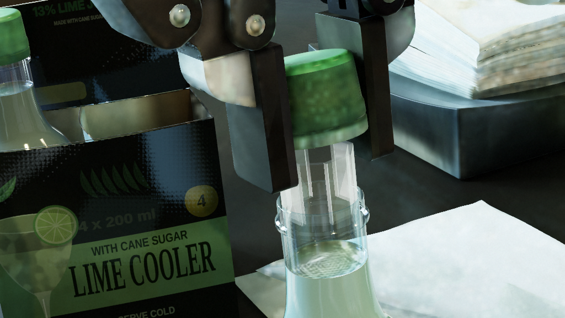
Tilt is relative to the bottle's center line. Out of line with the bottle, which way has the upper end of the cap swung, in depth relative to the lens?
Away from the lens
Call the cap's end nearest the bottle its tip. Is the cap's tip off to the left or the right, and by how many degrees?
The right, 5°
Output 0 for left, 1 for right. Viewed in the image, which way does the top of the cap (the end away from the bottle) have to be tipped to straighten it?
1
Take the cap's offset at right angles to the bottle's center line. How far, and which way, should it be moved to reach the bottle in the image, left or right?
1.5 mm left
